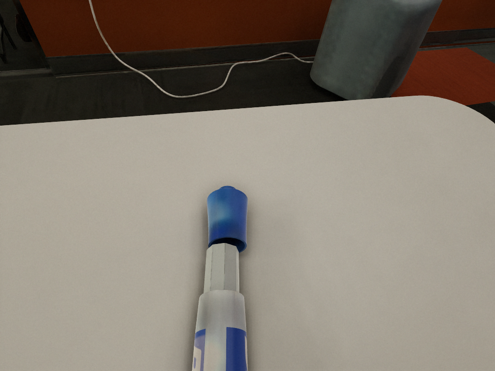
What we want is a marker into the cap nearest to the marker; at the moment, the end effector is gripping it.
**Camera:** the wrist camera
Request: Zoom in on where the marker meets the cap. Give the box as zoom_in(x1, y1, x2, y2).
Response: zoom_in(160, 190, 340, 370)
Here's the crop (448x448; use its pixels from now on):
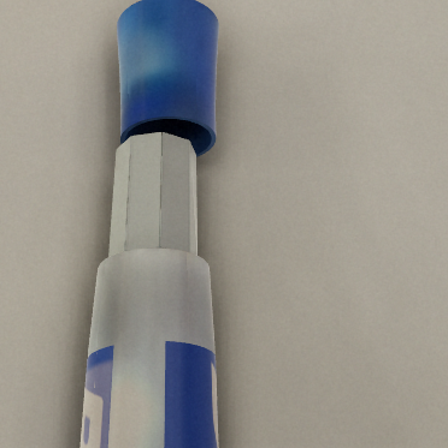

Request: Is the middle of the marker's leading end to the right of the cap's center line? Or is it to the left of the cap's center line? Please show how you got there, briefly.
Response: Leading end at [156, 152], cap at [168, 140]
Gap along the axis ≈ 2.3 mm
Pushed straight in, it lands at [156, 139]
Its miss has a component of 11.7 px to the left
Scale that way ≈ 6.11 px/mm
Offset = 11.7 / 6.11 = 1.9 mm
=> left

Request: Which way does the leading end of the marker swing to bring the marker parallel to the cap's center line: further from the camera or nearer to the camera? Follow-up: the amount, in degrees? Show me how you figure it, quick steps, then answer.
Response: If it were straight, the marker would be seen about 63° from end-on
It's seen about 61° from end-on
Its tail end leans 63 - 61 = 2° nearer to the camera, so its leading end points further from the camera
=> 2 degrees nearer
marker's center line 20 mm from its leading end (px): [153, 277]
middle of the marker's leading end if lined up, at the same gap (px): [168, 153]
